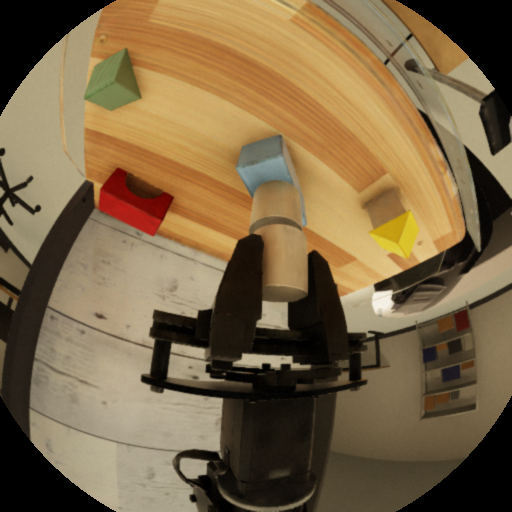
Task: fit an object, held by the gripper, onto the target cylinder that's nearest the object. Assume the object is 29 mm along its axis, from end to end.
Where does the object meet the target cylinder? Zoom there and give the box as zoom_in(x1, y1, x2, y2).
zoom_in(210, 170, 340, 300)
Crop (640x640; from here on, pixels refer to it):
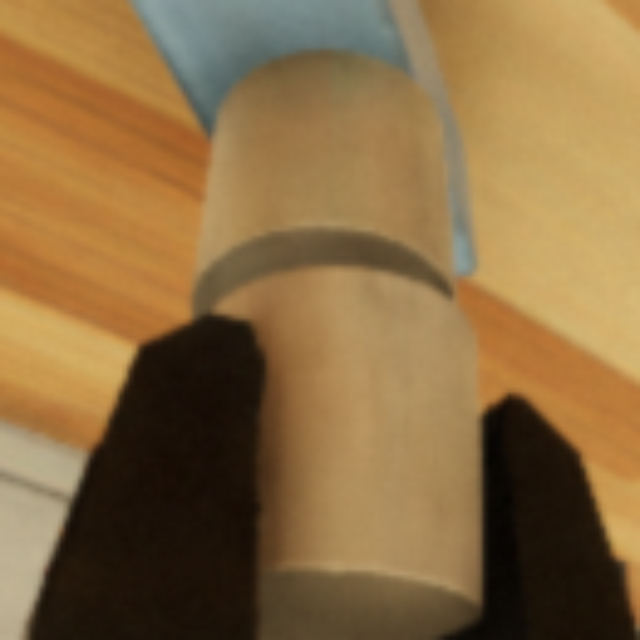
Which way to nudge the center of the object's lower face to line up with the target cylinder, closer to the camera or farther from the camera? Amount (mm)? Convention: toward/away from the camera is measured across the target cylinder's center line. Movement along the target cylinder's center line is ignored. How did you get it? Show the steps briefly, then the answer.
Leading end at [340, 342], target cylinder at [323, 319]
Gap along the axis ≈ 3.2 mm
Pushed straight on, it lands at [340, 318]
Its miss has a component of 1.8 px closer to the camera
Scale that way ≈ 5.85 px/mm
Offset = 1.8 / 5.85 = 0.3 mm
Final answer: Farther, 0.3 mm
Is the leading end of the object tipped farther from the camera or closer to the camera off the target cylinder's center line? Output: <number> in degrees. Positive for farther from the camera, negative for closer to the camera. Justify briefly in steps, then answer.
Leading end at [340, 342]
20 mm back along its center line: [333, 523]
If it were straight, that would be at [335, 514]
The difference has a component of 10.1 px farther from the camera
At about 4.8 px/mm, that's 10.1 / 4.8 = 2.1 mm
Its tail end leans asin(2.1 / 20) = 6° that way, so its leading end points closer to the camera
Final answer: -6
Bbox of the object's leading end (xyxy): [205, 263, 475, 405]
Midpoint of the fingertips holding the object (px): [336, 413]
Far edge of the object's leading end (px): [337, 405]
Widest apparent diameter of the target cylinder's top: 266 px
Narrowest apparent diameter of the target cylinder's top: 167 px
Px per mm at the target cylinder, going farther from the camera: 5.8
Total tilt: 6°
